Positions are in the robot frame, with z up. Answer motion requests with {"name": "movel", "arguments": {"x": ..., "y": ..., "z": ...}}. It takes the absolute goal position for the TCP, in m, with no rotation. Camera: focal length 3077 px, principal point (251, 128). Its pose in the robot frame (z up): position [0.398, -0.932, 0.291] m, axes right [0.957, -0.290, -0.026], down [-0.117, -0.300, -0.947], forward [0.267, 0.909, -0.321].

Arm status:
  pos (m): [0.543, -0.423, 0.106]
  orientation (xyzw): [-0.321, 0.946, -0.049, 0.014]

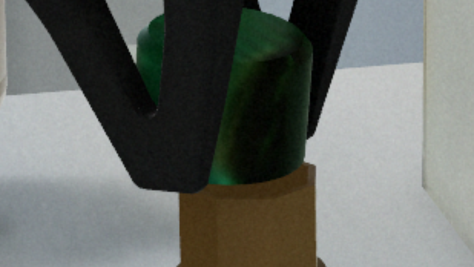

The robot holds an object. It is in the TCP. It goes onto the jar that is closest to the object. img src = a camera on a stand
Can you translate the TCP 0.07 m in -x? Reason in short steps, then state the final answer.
Now at [0.543, -0.423, 0.106]
Move by [-0.070, 0.000, 0.000]
x: 0.543 - 0.070 = 0.473
y: -0.423 + 0.000 = -0.423
z: 0.106 + 0.000 = 0.106
Answer: {"name": "movel", "arguments": {"x": 0.473, "y": -0.423, "z": 0.106}}

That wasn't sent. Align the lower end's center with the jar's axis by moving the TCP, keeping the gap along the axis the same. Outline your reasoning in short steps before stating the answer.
Now at [0.543, -0.423, 0.106]
Move by [0.006, 0.002, 0.000]
x: 0.543 + 0.006 = 0.549
y: -0.423 + 0.002 = -0.421
z: 0.106 + 0.000 = 0.106
Answer: {"name": "movel", "arguments": {"x": 0.549, "y": -0.421, "z": 0.106}}
